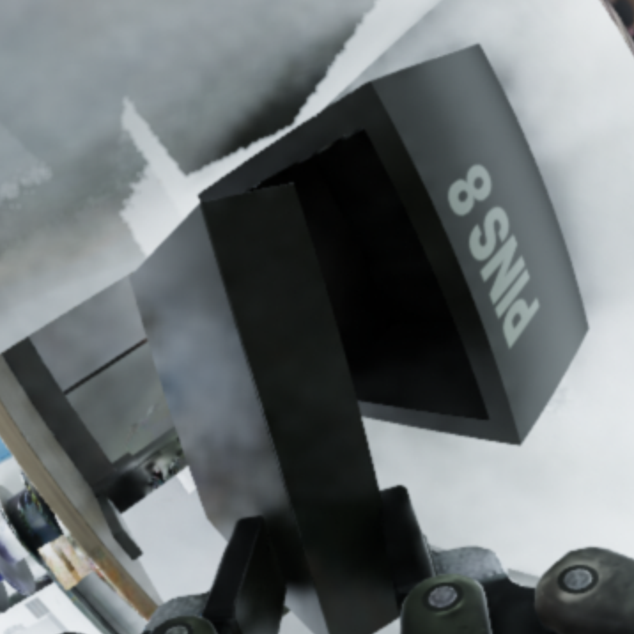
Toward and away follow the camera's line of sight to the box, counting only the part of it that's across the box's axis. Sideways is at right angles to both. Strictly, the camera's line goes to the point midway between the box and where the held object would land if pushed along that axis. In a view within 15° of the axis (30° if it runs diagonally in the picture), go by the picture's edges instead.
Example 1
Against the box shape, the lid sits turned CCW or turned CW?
CCW
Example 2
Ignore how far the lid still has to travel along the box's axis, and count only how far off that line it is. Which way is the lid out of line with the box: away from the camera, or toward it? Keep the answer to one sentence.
It is out of line away from the camera.
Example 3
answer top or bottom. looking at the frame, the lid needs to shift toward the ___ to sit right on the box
top
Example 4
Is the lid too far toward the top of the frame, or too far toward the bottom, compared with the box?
Too far toward the bottom
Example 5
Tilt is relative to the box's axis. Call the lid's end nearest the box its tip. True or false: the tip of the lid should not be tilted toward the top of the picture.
False
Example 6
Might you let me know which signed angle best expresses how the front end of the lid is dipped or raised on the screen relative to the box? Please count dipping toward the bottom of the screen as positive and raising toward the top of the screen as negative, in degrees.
+16°
